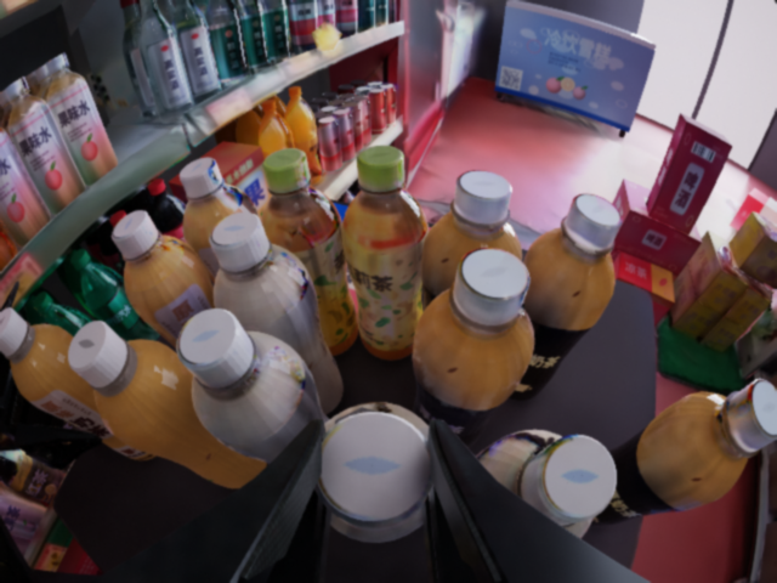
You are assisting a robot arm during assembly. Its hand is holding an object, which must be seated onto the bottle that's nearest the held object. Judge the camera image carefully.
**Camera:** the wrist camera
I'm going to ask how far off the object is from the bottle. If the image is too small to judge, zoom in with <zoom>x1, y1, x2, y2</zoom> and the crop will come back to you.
<zoom>190, 323, 450, 583</zoom>
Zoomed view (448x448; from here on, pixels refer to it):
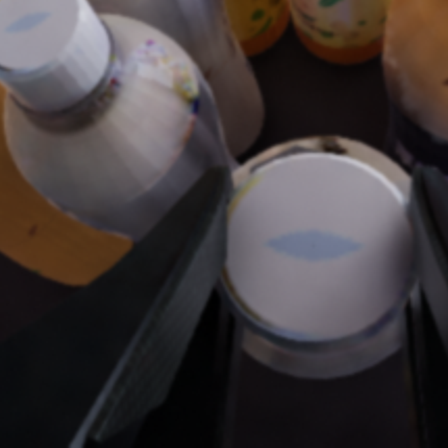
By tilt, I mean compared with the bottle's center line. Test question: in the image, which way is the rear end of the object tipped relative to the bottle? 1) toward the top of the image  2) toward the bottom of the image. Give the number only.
1
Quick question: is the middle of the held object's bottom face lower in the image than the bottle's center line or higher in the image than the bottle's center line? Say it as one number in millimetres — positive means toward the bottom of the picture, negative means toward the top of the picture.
+13.9
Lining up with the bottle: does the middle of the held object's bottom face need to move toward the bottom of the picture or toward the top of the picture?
Up
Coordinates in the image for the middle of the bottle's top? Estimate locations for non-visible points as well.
[302, 206]
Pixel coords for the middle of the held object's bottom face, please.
[320, 271]
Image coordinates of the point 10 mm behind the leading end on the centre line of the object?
[316, 258]
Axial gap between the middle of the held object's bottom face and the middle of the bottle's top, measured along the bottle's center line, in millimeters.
8.8 mm
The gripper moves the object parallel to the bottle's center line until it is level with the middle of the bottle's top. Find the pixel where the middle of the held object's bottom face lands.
[322, 278]
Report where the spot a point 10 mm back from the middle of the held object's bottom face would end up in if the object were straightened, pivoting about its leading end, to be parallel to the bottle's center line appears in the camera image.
[318, 262]
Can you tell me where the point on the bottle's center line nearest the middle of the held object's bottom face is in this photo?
[299, 194]
